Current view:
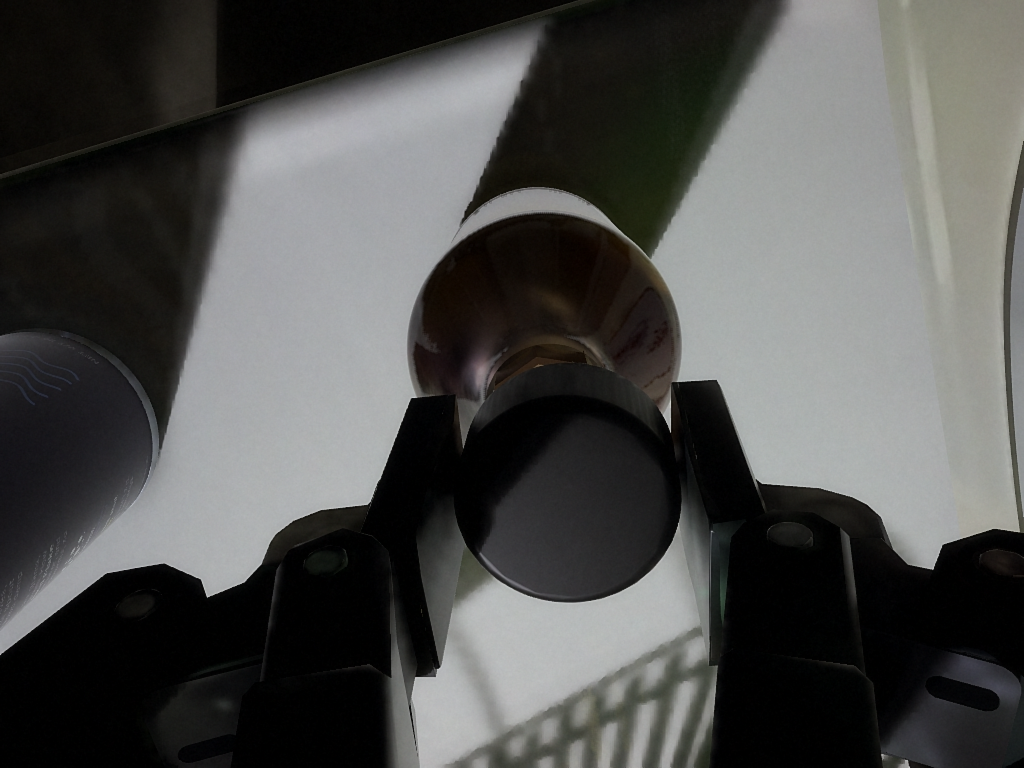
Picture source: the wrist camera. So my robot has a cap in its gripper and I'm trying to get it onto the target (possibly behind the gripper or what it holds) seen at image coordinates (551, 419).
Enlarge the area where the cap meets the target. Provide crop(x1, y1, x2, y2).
crop(360, 190, 770, 600)
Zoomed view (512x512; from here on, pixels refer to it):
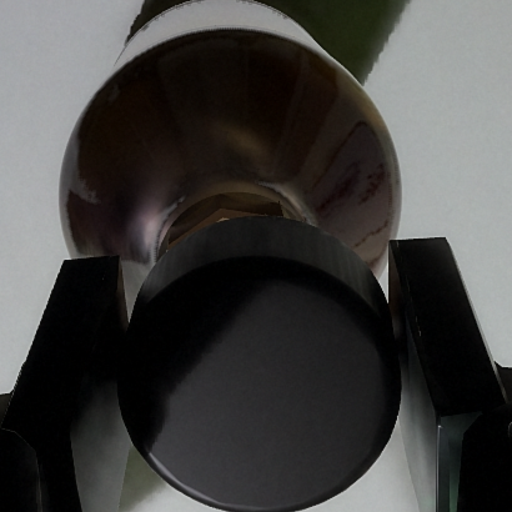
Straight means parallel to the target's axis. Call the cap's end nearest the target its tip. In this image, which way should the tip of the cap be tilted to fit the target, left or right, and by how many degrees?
Left, 4 degrees
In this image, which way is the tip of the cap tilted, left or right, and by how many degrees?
Right, 4 degrees
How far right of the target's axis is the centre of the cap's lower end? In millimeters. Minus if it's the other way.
2.0
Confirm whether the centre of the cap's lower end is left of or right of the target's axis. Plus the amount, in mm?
2.0 mm right
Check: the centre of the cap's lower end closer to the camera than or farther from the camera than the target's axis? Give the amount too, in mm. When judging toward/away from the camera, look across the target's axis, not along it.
6.2 mm closer
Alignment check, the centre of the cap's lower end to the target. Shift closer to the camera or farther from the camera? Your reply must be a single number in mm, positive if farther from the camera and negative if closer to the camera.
6.2
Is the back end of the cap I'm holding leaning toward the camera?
No.
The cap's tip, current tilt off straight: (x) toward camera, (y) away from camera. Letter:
x
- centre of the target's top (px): (239, 286)
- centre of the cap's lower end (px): (260, 339)
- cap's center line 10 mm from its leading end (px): (258, 375)
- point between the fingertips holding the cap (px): (260, 312)
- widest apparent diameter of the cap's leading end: 263 px
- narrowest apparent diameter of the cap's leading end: 240 px
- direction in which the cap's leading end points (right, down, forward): [0.08, -0.31, 0.95]
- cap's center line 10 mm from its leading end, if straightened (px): (264, 370)
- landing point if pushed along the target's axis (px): (247, 246)
